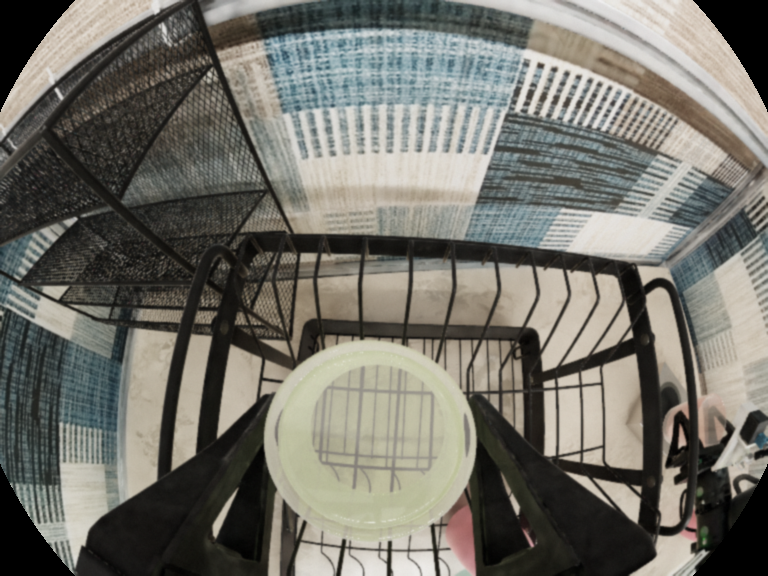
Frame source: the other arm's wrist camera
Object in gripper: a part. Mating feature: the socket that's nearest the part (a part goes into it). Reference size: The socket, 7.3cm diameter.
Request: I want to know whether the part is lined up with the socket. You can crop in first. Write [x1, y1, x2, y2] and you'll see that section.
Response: [570, 350, 710, 490]
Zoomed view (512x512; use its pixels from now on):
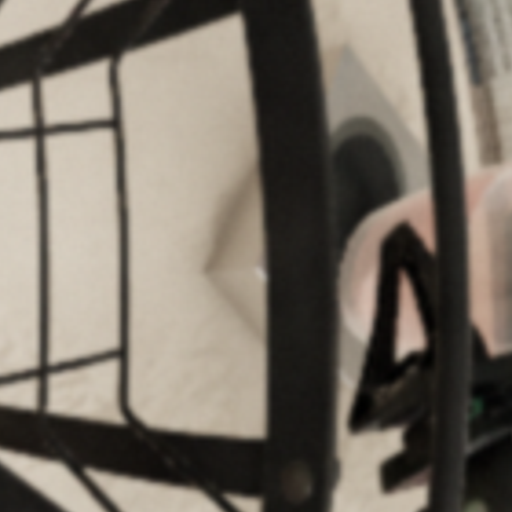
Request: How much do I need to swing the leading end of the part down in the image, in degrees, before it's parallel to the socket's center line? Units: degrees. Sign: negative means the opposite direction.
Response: 3
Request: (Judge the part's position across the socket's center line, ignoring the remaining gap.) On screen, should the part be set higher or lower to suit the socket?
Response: higher
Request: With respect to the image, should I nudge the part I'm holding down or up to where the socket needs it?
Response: up
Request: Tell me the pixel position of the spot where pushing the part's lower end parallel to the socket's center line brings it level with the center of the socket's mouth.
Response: (356, 277)
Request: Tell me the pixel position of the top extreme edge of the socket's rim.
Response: (359, 133)
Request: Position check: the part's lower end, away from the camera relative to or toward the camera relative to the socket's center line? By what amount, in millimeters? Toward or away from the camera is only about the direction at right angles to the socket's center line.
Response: Hard to tell from this view: probably between 15 mm toward and 0 mm. I'd look again from closer, or from another side.
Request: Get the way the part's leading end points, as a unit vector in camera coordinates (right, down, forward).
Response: [0.21, 0.39, 0.90]
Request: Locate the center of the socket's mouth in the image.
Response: (361, 210)
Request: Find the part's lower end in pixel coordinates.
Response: (381, 274)
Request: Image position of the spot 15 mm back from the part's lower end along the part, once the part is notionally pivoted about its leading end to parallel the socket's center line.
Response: (405, 271)
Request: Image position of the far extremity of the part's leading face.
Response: (422, 267)
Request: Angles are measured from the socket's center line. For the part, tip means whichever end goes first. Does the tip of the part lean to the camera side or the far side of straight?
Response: It leans to the far side, by 12°.
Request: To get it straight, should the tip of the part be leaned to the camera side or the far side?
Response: Lean it 12° to the camera side.
